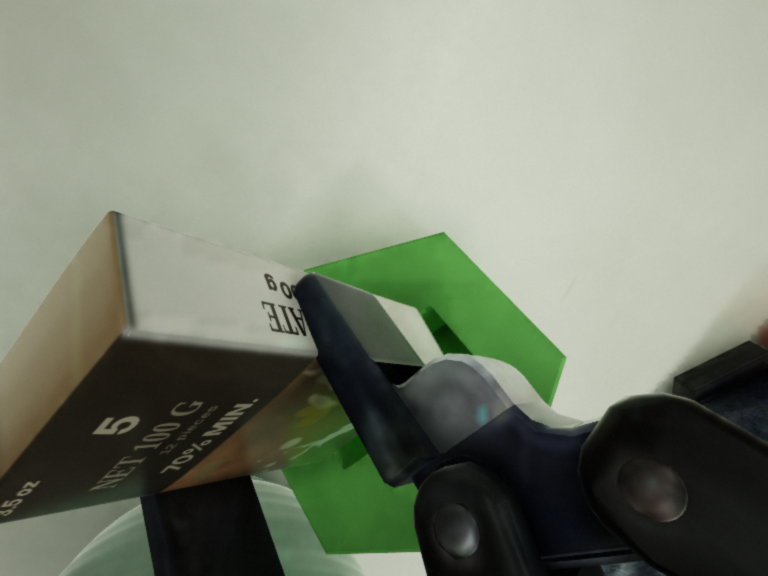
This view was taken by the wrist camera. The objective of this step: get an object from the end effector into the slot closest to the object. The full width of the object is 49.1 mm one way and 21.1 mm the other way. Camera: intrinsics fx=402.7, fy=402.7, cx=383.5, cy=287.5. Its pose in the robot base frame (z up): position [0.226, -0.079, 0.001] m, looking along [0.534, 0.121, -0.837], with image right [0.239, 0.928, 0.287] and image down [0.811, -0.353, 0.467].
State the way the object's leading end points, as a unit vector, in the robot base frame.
[0.73, 0.55, -0.41]
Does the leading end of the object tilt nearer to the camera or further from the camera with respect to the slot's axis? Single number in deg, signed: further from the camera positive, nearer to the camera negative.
-14
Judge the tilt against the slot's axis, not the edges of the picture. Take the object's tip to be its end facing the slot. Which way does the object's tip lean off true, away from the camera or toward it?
Toward
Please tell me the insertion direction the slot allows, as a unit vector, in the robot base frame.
[0.76, 0.35, -0.55]
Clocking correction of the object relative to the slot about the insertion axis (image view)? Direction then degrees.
CCW 8 deg
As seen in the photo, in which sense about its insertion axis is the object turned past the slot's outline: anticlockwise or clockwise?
clockwise
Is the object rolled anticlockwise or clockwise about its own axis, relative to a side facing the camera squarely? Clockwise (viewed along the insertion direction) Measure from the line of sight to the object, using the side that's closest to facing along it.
anticlockwise
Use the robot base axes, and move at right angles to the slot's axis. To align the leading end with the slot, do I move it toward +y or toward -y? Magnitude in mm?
+y, 2.2 mm
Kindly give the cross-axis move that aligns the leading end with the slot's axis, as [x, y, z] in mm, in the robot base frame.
[0.0, 2.2, 1.4]
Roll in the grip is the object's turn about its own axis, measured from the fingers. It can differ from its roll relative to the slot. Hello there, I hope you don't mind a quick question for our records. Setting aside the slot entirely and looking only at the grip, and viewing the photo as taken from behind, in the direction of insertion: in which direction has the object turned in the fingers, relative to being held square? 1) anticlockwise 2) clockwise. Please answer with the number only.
2
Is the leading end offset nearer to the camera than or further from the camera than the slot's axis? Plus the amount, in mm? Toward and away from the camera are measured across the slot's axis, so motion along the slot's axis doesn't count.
further, 2.6 mm
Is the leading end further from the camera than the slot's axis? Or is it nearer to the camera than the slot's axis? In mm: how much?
further, 2.6 mm
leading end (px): (367, 385)
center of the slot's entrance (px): (387, 386)
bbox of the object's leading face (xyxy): [299, 303, 453, 461]
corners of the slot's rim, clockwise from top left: (306, 408), (427, 301), (478, 360), (345, 473)
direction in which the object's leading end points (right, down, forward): [0.57, 0.20, 0.79]
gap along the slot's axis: 8.9 mm
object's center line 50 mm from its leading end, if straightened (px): (249, 381)
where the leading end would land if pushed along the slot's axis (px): (378, 385)
